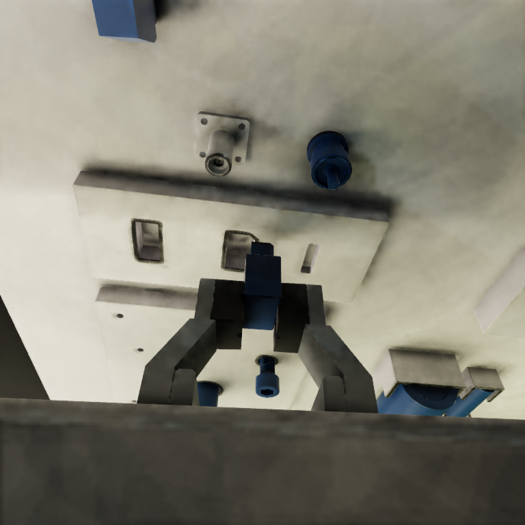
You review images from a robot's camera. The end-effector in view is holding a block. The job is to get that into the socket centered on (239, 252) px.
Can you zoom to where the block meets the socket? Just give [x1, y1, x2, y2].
[170, 180, 360, 370]
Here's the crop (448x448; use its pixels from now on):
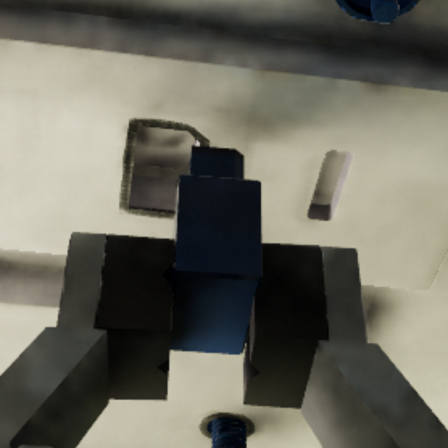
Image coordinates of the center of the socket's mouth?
(163, 172)
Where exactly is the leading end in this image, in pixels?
(213, 181)
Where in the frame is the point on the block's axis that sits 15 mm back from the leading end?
(211, 260)
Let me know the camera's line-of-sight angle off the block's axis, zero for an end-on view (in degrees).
51
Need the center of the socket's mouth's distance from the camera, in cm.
17.0 cm
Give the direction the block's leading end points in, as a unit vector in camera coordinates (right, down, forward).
[0.02, -0.78, 0.62]
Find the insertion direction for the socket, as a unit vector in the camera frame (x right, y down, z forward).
[0.01, -0.71, 0.70]
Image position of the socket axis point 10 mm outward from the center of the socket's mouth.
(160, 214)
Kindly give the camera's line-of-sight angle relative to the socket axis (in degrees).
44
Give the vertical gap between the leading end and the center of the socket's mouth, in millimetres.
12
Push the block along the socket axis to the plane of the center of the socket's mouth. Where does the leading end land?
(214, 128)
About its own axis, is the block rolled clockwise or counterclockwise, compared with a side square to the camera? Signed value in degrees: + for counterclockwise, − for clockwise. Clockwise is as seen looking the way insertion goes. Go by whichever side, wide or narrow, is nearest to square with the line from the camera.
-5
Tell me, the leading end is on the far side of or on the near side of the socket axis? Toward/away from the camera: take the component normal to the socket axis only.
near side
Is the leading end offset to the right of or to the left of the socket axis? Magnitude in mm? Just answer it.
8 mm right
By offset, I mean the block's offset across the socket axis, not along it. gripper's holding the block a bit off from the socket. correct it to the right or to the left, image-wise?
to the left
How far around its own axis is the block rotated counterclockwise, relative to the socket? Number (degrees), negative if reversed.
2
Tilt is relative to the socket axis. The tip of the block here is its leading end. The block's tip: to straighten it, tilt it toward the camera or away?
Away, by 6°.
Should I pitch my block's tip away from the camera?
Yes.
